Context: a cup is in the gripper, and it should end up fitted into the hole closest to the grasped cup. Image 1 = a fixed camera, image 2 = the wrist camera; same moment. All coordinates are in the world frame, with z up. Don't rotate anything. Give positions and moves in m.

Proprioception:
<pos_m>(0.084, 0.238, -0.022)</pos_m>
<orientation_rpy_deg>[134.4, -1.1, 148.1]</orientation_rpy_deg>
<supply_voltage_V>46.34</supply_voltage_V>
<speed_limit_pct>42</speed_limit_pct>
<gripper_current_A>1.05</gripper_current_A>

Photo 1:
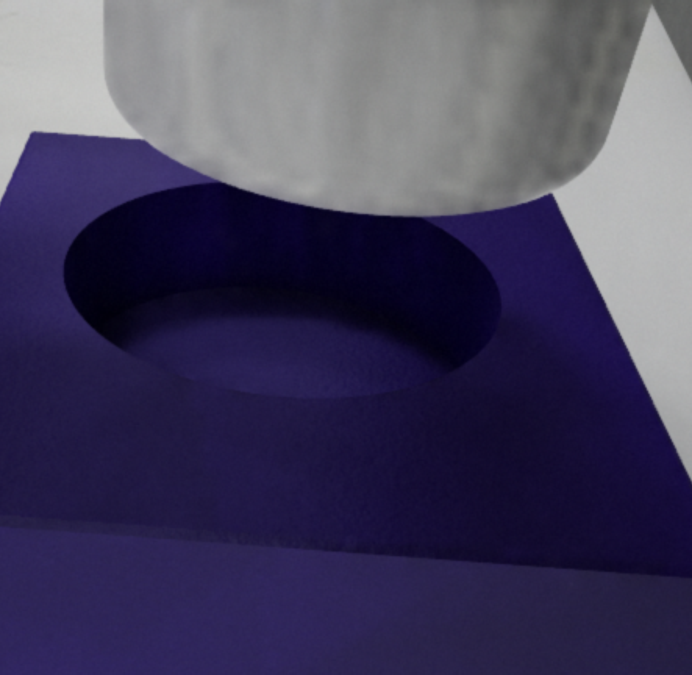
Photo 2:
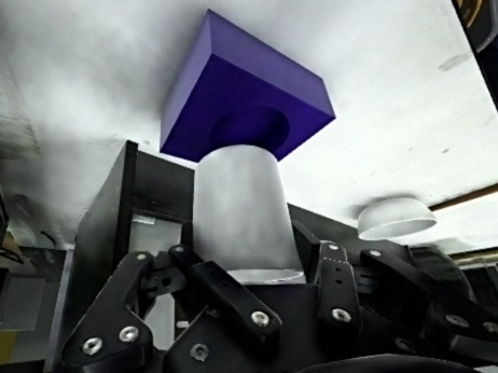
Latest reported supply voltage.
46.34 V
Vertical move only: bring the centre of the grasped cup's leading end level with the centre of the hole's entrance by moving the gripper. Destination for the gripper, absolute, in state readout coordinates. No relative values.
(0.084, 0.238, -0.052)
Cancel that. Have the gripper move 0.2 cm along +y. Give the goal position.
(0.084, 0.240, -0.022)
